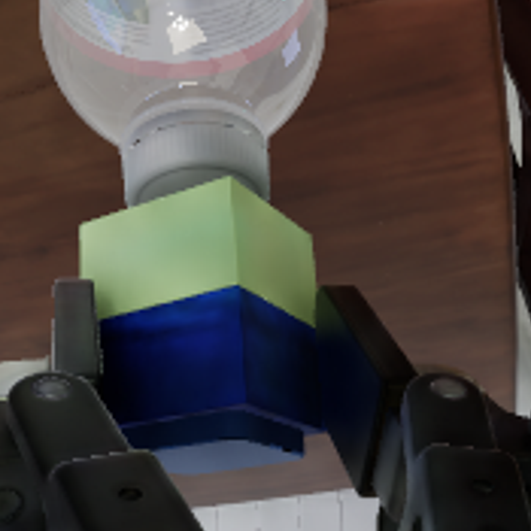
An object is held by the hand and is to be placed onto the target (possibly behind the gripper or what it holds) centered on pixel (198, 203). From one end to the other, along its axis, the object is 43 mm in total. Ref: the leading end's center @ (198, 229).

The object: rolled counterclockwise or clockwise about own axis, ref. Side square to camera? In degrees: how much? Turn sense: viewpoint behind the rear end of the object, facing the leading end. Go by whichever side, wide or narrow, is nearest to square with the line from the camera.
30° counterclockwise
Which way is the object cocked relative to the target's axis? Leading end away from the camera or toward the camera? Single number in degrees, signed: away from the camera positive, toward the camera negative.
-8
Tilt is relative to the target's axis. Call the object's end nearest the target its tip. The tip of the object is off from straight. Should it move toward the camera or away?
away
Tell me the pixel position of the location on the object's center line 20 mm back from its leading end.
(204, 331)
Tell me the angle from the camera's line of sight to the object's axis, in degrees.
66
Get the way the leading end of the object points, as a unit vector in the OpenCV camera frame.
[0.01, -0.94, 0.34]
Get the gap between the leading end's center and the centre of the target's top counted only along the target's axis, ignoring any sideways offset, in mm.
6
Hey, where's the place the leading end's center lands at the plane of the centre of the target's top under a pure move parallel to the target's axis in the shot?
(197, 204)
